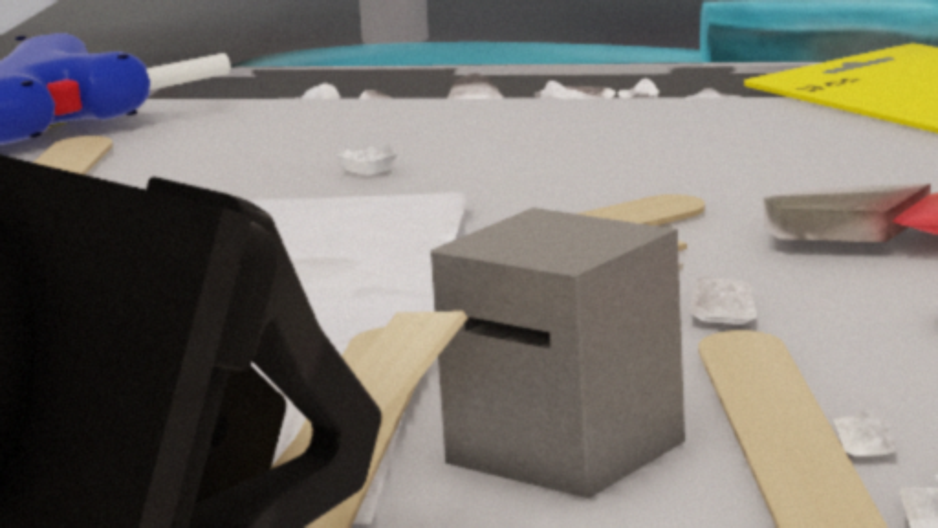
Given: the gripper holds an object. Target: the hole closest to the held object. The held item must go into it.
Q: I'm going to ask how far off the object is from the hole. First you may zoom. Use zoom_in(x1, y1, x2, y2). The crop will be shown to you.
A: zoom_in(310, 120, 610, 420)
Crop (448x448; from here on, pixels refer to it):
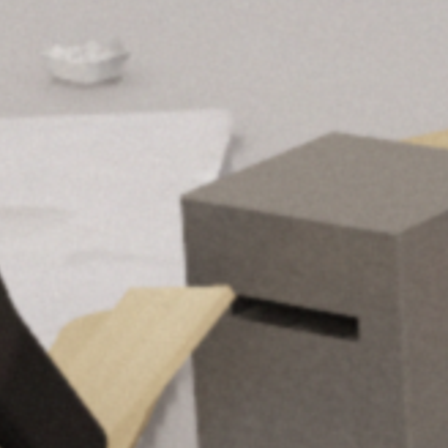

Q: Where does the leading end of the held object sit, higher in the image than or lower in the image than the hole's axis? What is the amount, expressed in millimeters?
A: higher, 9 mm

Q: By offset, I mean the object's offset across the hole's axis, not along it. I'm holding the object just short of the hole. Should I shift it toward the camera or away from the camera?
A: I should shift it away from the camera.

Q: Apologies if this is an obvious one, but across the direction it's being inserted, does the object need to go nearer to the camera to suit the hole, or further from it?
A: further

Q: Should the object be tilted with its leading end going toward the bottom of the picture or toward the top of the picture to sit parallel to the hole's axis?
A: down

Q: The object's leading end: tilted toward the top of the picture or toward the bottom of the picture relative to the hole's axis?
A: up

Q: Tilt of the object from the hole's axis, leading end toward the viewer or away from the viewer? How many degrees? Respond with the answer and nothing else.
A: toward, 16°

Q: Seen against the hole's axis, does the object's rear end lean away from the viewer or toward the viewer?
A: away

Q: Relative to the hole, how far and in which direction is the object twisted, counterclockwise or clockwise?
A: It's twisted 14° counterclockwise.

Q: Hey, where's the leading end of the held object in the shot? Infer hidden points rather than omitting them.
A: (182, 291)

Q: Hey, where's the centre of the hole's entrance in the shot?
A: (293, 317)

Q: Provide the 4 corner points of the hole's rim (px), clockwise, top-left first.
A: (229, 293), (358, 317), (359, 342), (231, 317)

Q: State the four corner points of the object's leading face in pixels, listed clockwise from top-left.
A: (130, 287), (228, 286), (235, 295), (137, 297)

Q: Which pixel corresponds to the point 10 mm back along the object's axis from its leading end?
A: (135, 349)

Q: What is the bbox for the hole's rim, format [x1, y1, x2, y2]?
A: [229, 293, 359, 342]

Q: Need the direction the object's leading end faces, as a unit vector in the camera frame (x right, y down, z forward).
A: [0.55, -0.68, 0.48]

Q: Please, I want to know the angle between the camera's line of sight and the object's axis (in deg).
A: 63°

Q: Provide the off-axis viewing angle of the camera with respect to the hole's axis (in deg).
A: 42°

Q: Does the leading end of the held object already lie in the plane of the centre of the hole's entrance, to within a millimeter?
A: no

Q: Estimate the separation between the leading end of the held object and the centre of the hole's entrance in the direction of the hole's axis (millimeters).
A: 23 mm

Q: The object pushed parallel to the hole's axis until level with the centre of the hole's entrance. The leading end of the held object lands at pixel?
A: (298, 239)

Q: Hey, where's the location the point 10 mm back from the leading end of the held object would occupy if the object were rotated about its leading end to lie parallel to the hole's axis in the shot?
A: (128, 315)
